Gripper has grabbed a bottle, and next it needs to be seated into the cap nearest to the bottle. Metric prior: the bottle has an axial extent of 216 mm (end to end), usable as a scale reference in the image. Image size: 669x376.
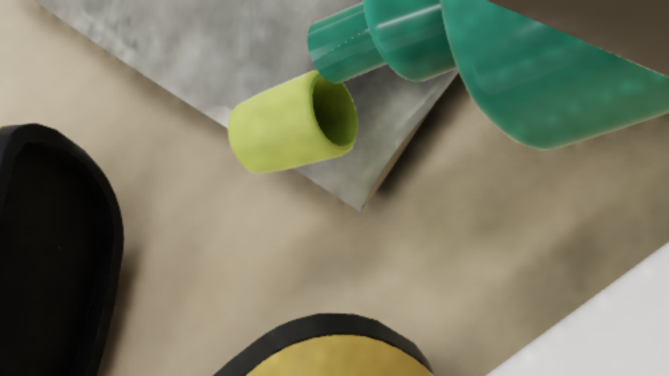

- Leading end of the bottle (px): (327, 52)
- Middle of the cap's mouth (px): (334, 111)
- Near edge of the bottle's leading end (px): (310, 57)
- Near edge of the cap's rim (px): (315, 117)
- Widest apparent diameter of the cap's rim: 74 px
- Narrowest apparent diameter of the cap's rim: 40 px
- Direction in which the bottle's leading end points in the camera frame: [-0.75, 0.26, 0.61]
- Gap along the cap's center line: 0.0023 m
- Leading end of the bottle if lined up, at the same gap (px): (348, 106)
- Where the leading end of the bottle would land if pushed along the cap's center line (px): (313, 57)

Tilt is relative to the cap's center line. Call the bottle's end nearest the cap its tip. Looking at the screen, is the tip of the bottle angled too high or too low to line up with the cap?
Too low

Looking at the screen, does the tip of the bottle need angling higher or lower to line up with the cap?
Higher

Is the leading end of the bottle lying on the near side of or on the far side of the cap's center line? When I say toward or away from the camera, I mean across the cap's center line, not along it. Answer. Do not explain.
Near side

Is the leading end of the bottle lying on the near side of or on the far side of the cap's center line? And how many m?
Near side, 0.0009 m

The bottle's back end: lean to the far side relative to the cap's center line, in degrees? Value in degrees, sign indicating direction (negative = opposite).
2

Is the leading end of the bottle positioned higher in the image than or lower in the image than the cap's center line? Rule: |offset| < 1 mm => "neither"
Higher

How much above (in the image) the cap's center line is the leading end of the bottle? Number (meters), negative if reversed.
0.0076
